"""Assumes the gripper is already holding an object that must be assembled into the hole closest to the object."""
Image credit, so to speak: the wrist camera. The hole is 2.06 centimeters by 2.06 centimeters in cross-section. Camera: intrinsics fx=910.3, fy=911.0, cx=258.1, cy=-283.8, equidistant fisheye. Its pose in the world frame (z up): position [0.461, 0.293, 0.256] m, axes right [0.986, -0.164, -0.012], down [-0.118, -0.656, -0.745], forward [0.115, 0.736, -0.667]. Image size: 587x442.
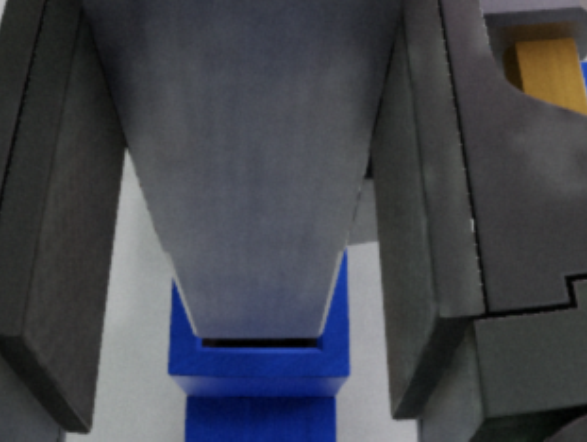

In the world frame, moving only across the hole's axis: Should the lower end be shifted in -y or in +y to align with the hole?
+y
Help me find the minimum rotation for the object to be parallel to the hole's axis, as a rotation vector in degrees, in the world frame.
[2, 0, 0]
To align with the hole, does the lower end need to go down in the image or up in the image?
Up
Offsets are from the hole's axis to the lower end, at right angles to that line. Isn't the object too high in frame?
No
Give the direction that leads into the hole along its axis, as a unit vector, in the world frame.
[0.00, 0.00, -1.00]
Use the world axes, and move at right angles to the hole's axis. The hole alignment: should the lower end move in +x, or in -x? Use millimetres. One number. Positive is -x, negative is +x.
-0.4
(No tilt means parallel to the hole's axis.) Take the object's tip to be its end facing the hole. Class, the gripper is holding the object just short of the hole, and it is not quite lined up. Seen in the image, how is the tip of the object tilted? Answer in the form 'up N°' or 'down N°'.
down 2°
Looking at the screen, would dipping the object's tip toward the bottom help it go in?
No
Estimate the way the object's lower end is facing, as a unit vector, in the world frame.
[-0.01, -0.04, -1.00]
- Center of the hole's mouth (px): (259, 295)
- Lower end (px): (258, 282)
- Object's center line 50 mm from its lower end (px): (253, 173)
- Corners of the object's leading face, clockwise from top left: (197, 225), (318, 225), (322, 338), (194, 338)
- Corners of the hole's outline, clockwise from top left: (203, 240), (318, 241), (319, 349), (198, 348)
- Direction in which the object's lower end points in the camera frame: [0.01, 0.77, 0.64]
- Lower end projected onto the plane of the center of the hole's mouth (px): (259, 305)
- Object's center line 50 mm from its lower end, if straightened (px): (252, 188)
